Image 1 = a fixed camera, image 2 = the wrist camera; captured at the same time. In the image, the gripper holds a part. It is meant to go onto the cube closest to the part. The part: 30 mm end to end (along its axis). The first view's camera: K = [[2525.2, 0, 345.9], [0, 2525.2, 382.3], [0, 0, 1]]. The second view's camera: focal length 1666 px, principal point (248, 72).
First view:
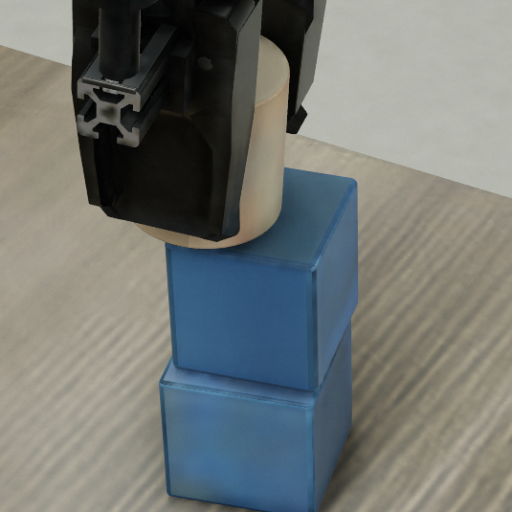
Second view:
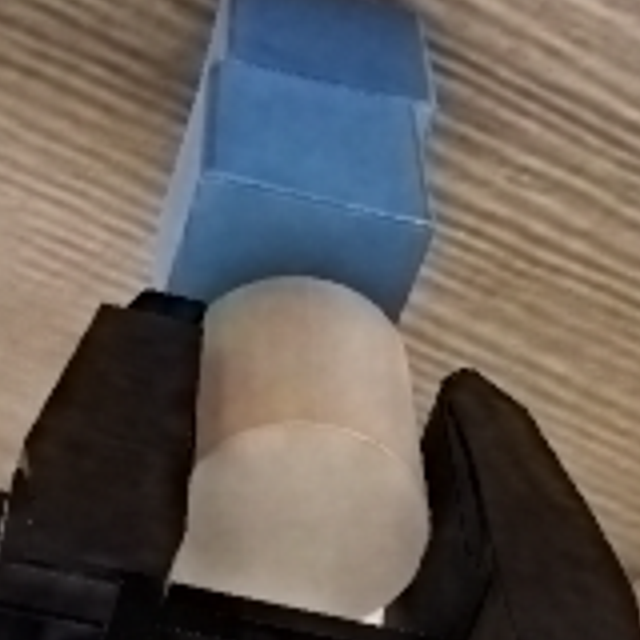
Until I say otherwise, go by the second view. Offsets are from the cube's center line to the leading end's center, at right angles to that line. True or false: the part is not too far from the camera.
False
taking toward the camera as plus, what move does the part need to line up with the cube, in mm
+10.9 mm
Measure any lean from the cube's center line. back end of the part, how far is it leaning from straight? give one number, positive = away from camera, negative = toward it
-4°
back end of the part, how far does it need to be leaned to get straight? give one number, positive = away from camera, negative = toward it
+4°
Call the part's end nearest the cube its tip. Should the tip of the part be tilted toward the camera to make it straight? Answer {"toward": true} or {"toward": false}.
{"toward": true}
